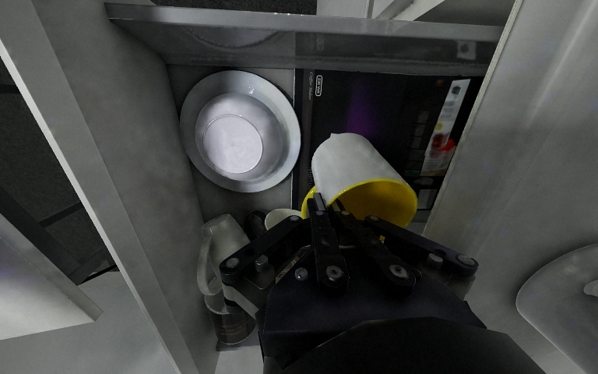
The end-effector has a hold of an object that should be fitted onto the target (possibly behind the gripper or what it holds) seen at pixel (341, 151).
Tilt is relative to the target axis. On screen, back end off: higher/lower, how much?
Lower, 12°
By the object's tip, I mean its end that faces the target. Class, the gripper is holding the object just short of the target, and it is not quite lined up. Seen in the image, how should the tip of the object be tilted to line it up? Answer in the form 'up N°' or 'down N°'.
down 12°
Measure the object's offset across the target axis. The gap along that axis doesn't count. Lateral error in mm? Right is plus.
-13 mm
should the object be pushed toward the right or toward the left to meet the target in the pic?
toward the right
